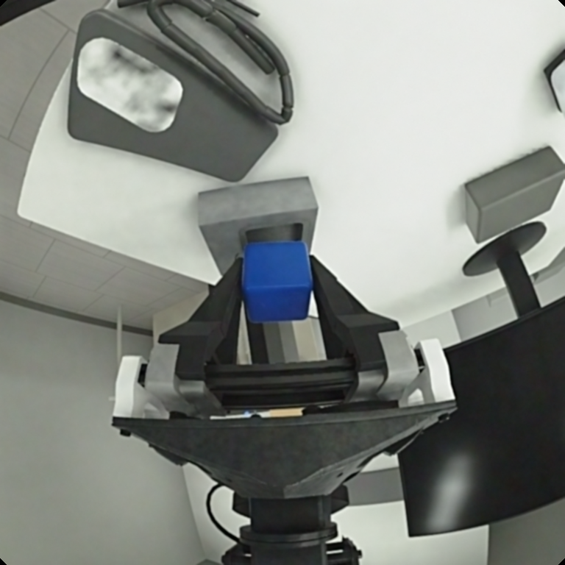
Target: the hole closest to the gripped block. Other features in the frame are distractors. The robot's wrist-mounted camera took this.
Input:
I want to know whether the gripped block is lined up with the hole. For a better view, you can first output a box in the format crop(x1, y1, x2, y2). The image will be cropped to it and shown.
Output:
crop(170, 150, 350, 330)
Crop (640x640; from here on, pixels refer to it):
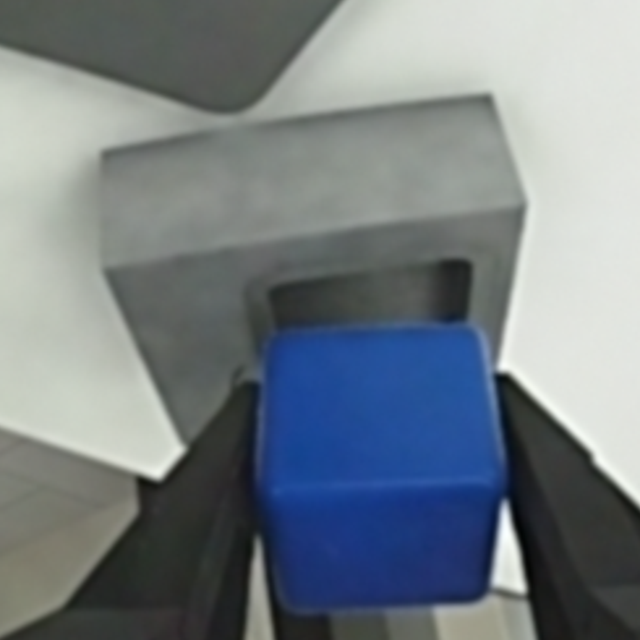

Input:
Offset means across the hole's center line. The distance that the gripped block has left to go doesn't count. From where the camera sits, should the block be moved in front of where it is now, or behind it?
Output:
behind

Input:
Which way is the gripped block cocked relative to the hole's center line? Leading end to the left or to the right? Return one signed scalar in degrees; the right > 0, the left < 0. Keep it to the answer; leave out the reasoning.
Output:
6

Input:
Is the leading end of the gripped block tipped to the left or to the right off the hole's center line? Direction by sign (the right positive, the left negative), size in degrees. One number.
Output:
6

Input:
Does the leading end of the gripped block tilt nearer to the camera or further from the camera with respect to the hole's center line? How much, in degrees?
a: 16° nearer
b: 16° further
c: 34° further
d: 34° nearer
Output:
b

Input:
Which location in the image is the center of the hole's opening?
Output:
[372, 326]

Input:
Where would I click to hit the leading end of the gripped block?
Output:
[375, 392]

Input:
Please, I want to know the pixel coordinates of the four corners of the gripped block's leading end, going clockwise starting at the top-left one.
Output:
[268, 325], [478, 317], [468, 451], [287, 458]

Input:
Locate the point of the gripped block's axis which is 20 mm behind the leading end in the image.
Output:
[379, 471]

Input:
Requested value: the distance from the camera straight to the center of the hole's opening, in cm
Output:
20.5 cm

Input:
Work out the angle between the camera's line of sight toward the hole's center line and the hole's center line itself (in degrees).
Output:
58

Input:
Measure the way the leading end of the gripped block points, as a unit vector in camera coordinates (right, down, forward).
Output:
[-0.05, -0.78, 0.63]

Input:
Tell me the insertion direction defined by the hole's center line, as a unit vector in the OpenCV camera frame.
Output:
[-0.17, -0.90, 0.39]

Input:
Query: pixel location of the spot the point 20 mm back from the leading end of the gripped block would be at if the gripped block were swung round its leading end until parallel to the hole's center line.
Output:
[393, 484]

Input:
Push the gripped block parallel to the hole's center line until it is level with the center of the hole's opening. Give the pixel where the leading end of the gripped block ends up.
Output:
[361, 317]
